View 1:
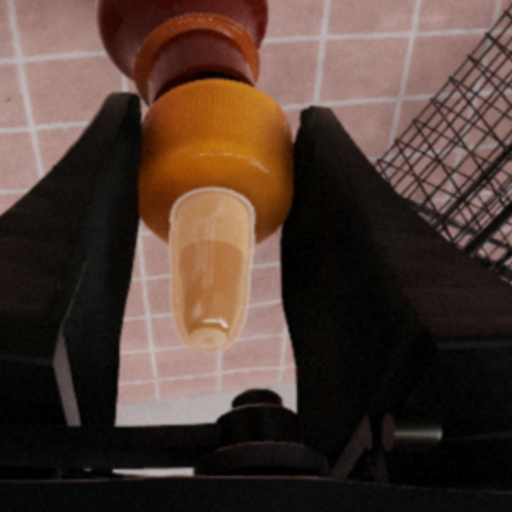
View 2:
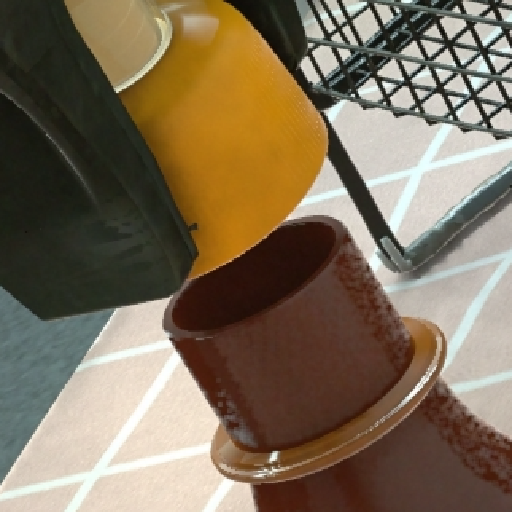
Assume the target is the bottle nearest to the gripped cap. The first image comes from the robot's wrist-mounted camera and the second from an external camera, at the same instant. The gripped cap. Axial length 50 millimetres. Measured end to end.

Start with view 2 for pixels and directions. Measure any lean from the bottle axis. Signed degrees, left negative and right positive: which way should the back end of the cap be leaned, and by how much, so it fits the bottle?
+3°

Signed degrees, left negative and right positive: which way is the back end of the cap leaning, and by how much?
-3°

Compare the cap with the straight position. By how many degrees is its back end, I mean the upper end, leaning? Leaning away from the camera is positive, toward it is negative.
-9°
